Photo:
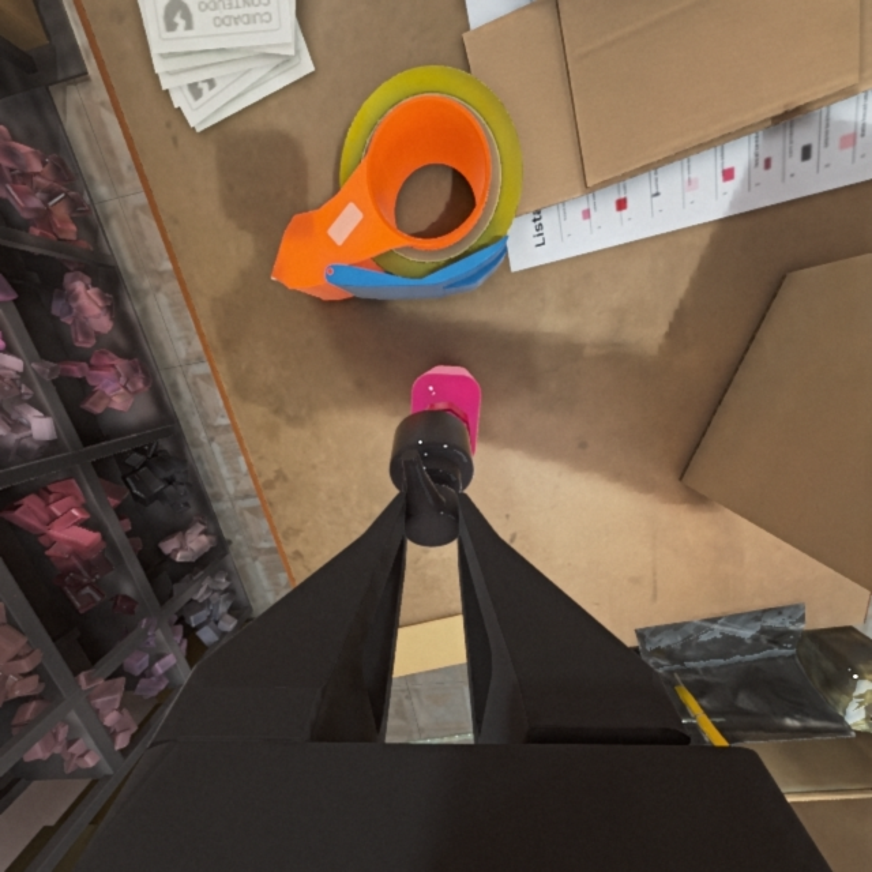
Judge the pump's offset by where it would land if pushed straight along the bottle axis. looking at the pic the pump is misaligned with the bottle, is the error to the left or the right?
to the left
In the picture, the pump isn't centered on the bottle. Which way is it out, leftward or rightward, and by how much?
Leftward, 4.5 mm
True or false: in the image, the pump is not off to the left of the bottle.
False
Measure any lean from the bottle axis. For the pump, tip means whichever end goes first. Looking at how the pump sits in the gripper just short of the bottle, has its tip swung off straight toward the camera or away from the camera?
Its tip has swung 20.2° toward the camera.
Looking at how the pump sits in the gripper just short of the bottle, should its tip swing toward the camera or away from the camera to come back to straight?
Its tip should swing 20.2° away from the camera.
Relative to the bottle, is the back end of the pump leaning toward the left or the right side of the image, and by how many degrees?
Toward the right side, 8.5 degrees
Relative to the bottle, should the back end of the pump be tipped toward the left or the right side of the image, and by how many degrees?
Toward the left side, 8.5 degrees
